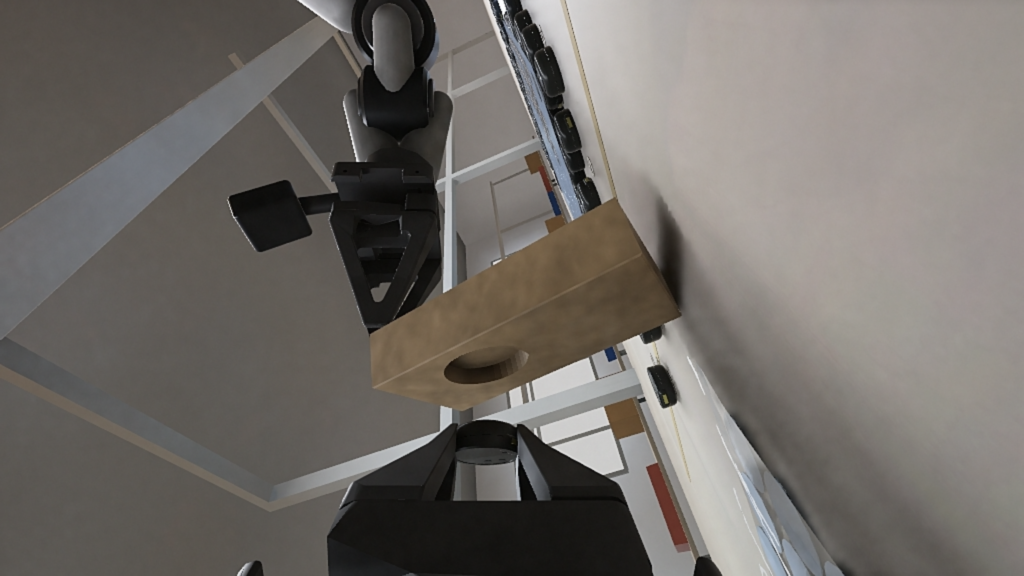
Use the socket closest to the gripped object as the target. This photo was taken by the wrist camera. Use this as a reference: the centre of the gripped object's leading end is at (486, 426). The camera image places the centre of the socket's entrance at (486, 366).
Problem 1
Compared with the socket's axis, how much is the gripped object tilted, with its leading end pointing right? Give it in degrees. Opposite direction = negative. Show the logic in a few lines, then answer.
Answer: Leading end at (486, 426)
10 mm back along its center line: (485, 450)
If it were straight, that would be at (490, 450)
The difference has a component of 4.7 px left
At about 2.44 px/mm, that's 4.7 / 2.44 = 1.9 mm
Its tail end leans asin(1.9 / 10) = 11° that way, so its leading end points right
Answer: 11

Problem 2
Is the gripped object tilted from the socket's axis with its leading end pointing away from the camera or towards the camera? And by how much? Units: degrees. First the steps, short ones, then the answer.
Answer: If it were straight, the gripped object would be seen about 74° from end-on
It's seen about 73° from end-on
Its tail end leans 74 - 73 = 1° towards the camera, so its leading end points away from the camera
Answer: 1° away

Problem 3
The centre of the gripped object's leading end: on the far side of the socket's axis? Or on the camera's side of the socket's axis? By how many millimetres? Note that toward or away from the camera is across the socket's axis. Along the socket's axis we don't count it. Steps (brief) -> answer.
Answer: Leading end at (486, 426), socket at (486, 366)
Gap along the axis ≈ 18.1 mm
Pushed straight in, it lands at (478, 386)
Its miss has a component of 17.9 px away from the camera
Scale that way ≈ 0.89 px/mm
Offset = 17.9 / 0.89 = 20.1 mm
Answer: 20.1 mm to the far side

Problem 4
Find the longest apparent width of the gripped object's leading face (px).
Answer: 60

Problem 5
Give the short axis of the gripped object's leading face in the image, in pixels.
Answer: 19

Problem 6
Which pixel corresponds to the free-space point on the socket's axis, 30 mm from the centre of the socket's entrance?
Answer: (501, 439)
